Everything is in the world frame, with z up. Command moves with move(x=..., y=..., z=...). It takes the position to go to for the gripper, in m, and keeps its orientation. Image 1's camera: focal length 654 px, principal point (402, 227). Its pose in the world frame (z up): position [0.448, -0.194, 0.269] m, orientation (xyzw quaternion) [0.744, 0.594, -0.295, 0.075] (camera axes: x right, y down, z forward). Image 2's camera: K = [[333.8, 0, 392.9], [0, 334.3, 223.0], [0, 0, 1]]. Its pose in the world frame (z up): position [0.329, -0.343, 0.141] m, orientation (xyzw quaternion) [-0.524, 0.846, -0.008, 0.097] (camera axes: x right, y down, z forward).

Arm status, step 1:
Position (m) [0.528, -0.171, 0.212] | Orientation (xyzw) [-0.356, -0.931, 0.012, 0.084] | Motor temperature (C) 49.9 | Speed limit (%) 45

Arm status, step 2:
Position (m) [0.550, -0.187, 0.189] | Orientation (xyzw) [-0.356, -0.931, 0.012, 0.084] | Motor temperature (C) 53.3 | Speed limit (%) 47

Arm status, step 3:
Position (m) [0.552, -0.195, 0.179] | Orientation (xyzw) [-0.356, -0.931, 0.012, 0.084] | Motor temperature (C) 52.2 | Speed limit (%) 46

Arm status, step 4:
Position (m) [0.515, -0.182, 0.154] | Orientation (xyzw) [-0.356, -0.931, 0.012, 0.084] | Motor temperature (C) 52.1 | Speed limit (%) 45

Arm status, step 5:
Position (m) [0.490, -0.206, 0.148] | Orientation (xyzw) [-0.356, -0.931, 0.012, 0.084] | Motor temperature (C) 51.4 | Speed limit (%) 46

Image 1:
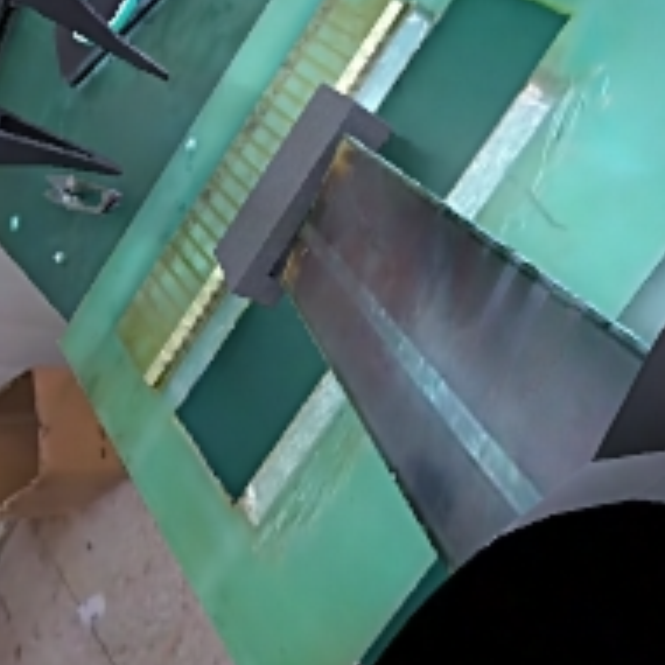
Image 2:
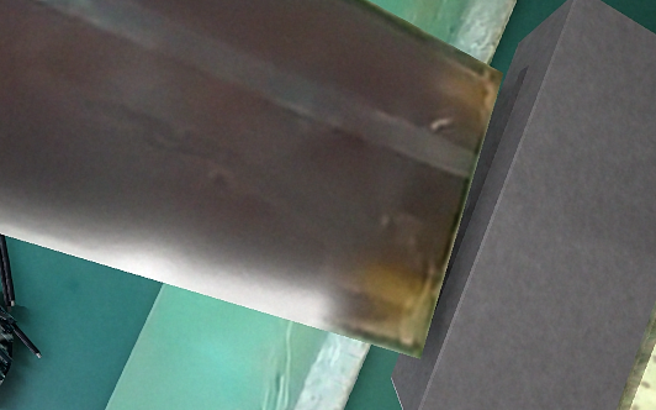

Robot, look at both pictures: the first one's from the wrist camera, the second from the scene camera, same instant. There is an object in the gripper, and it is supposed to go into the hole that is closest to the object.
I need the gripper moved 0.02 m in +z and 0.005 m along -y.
move(x=0.490, y=-0.211, z=0.168)
